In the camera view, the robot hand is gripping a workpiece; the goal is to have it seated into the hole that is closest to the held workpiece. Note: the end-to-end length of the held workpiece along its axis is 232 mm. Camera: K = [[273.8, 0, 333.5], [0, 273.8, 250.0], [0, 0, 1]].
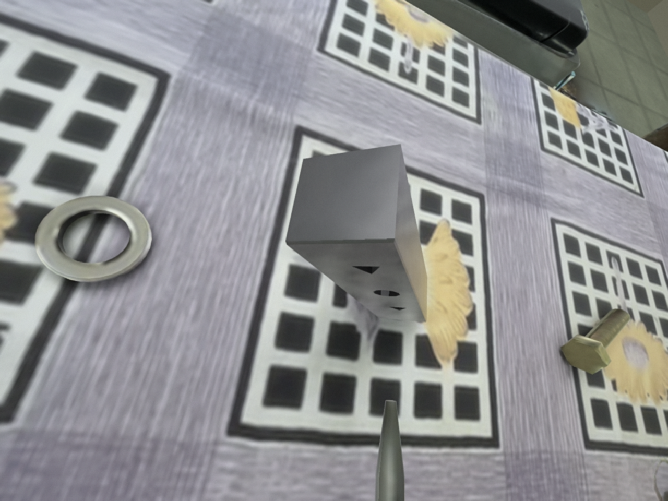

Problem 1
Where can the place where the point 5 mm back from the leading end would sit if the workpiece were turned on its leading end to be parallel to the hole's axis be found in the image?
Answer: [389, 424]
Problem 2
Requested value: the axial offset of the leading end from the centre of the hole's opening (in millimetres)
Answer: 26.1 mm
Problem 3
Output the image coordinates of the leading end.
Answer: [390, 400]
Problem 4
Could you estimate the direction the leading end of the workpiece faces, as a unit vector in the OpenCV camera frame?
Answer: [0.10, -0.93, 0.34]
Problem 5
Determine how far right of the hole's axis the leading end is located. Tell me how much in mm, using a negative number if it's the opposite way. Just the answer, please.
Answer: 2.8
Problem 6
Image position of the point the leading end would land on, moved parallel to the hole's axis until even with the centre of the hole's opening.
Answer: [396, 293]
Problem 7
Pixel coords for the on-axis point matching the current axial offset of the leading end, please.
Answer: [379, 398]
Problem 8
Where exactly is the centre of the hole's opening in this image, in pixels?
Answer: [386, 293]
